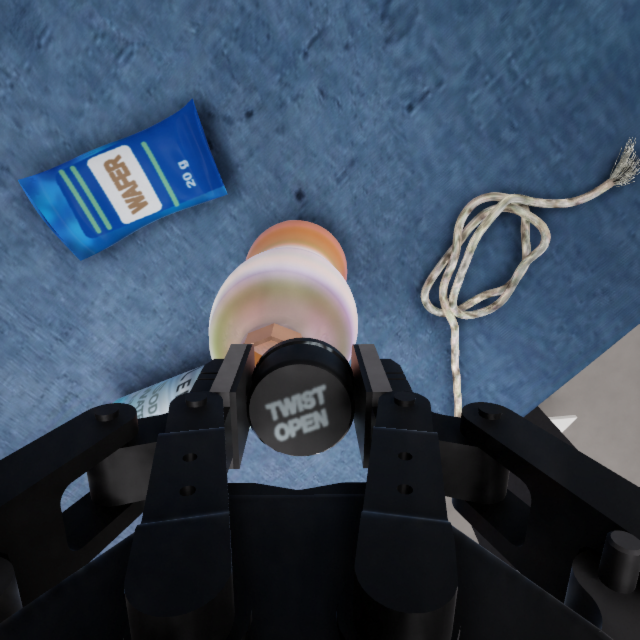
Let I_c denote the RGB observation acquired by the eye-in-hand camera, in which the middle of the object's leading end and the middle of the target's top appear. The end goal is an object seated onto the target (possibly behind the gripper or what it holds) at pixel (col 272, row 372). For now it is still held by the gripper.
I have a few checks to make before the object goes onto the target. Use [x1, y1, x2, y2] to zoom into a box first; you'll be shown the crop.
[210, 250, 430, 470]
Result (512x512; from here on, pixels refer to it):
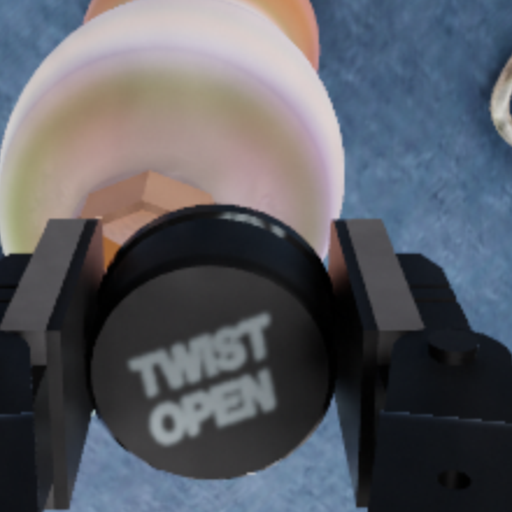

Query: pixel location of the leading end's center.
(216, 316)

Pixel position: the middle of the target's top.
(144, 285)

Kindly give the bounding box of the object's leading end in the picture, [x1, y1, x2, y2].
[96, 204, 336, 422]

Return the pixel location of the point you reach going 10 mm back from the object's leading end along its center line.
(215, 350)

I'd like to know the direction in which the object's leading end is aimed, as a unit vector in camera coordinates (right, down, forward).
[-0.02, -0.30, 0.95]

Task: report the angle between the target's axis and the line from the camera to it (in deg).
25

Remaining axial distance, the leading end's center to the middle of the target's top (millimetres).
16.2 mm

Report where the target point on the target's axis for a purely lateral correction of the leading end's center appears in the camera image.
(135, 335)

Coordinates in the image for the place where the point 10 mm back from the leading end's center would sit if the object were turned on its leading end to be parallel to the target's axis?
(215, 351)

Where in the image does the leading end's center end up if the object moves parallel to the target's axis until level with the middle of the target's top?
(218, 268)

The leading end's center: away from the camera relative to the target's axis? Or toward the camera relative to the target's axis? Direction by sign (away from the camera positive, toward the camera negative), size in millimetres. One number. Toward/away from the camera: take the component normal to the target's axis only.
-4.1

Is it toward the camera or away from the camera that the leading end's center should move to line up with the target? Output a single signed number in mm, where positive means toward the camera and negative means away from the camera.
-4.1

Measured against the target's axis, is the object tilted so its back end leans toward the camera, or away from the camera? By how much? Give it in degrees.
1 deg toward
